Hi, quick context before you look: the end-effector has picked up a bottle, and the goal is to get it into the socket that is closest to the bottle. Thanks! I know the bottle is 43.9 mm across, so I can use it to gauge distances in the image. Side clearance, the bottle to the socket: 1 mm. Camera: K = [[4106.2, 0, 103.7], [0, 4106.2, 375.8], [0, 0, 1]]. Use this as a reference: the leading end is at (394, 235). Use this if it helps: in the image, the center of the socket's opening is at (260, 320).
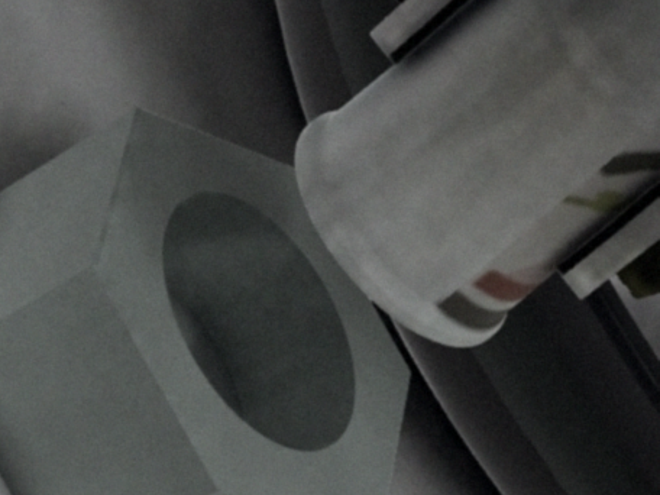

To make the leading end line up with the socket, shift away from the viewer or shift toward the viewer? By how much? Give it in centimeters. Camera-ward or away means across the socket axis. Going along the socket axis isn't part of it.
Toward, 0.41 cm

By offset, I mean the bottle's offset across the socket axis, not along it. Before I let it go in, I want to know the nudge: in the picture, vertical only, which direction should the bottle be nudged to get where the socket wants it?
Down

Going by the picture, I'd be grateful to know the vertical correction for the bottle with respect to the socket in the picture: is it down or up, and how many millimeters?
Down, 1.2 mm

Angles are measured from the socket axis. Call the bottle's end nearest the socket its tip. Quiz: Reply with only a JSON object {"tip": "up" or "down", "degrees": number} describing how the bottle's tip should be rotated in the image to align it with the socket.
{"tip": "up", "degrees": 9}

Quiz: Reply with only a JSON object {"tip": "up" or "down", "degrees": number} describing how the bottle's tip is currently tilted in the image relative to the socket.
{"tip": "down", "degrees": 9}

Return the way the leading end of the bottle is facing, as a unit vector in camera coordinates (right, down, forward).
[-0.65, 0.56, 0.51]

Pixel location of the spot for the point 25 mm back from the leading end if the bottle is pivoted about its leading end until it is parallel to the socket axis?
(517, 164)

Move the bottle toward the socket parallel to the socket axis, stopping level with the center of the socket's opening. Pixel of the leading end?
(268, 307)
